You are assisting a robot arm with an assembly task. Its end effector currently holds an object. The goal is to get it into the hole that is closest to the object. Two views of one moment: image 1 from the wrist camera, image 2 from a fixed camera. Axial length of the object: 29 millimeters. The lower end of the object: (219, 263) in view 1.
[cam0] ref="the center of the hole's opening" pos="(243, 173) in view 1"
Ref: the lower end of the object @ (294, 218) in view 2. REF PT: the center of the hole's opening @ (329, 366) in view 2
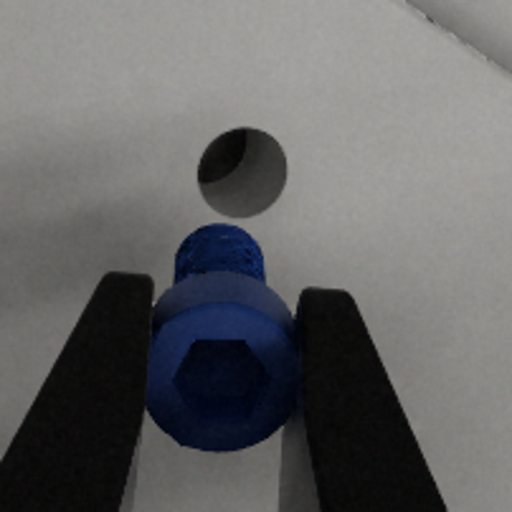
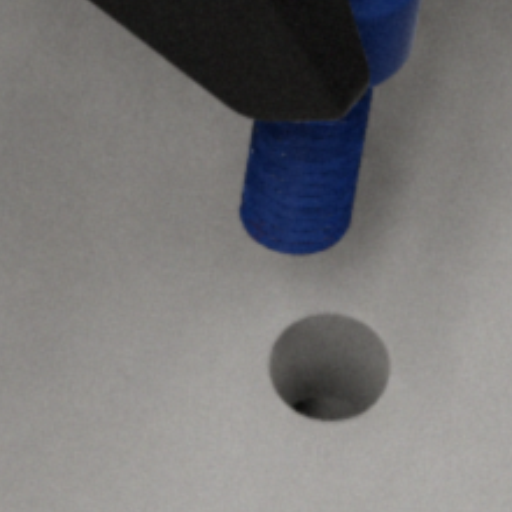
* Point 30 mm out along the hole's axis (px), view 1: (343, 256)
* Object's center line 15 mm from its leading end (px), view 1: (219, 320)
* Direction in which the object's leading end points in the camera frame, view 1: [-0.07, -0.30, 0.95]
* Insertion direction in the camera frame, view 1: [-0.33, -0.26, 0.91]
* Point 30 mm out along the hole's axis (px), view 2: (343, 178)
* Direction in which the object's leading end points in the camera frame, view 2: [-0.16, 0.64, 0.75]
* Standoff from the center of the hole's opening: 9.9 mm
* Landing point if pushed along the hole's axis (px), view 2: (290, 279)
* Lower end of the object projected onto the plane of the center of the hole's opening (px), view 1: (192, 235)
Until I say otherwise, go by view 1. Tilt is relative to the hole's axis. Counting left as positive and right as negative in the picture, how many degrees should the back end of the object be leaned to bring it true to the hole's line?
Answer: -15°
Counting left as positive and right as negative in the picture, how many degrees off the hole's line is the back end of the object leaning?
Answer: 15°
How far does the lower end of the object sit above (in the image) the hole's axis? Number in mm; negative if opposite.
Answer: -5.9
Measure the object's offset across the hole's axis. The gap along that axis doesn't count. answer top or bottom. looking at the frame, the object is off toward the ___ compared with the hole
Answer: bottom
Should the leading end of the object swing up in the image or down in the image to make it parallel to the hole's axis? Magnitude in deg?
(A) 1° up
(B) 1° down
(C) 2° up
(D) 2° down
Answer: D
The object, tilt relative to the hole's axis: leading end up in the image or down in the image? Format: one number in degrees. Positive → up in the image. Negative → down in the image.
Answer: 2
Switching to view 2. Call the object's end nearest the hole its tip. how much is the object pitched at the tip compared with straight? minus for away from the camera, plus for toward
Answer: +15°
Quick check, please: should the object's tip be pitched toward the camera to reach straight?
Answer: No
